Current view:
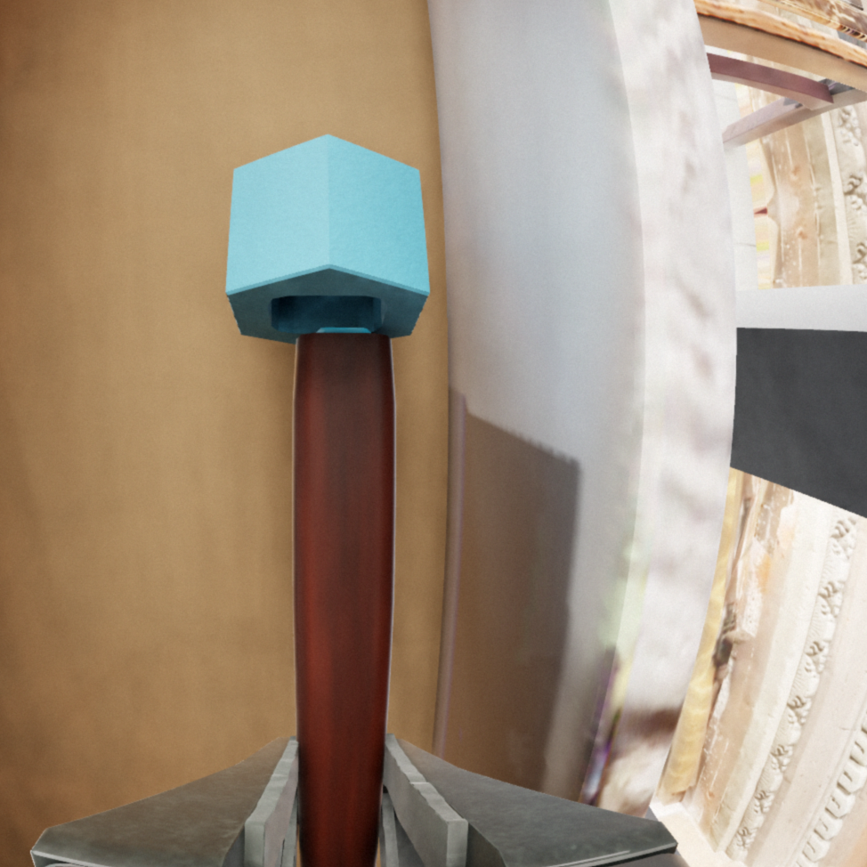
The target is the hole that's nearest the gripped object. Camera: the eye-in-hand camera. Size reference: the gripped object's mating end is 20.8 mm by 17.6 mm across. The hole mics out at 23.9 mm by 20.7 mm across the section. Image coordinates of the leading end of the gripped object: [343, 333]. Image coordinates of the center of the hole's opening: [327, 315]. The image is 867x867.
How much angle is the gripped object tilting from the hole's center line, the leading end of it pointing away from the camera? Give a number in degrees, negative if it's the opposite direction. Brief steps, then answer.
If it were straight, the gripped object would be seen about 70° from end-on
It's seen about 69° from end-on
Its back end leans 70 - 69 = 1° toward the camera, so its leading end points away from the camera
Final answer: 1

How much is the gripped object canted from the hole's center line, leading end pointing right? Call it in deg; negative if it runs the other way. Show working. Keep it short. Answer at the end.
Leading end at [343, 333]
50 mm back along its center line: [342, 567]
If it were straight, that would be at [345, 567]
The difference has a component of 2.4 px left
At about 4.9 px/mm, that's 2.4 / 4.9 = 0.5 mm
Its back end leans asin(0.5 / 50) = 1° that way, so its leading end points right
Final answer: 1

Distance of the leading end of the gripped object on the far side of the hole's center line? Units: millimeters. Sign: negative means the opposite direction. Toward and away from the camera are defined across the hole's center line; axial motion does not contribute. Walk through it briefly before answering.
Leading end at [343, 333], hole at [327, 315]
Gap along the axis ≈ 1.0 mm
Pushed straight in, it lands at [343, 329]
Its miss has a component of 13.4 px away from the camera
Scale that way ≈ 1.71 px/mm
Offset = 13.4 / 1.71 = 7.8 mm
Final answer: 7.8

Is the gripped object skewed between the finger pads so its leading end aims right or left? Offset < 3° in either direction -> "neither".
neither

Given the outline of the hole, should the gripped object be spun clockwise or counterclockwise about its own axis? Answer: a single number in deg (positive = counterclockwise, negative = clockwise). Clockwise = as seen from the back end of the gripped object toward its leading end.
-1

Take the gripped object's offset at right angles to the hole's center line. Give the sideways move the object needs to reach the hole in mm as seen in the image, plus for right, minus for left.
-3.4 mm

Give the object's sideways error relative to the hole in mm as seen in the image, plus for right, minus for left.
+3.4 mm

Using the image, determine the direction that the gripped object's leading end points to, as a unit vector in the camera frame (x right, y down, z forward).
[0.01, -0.98, 0.18]
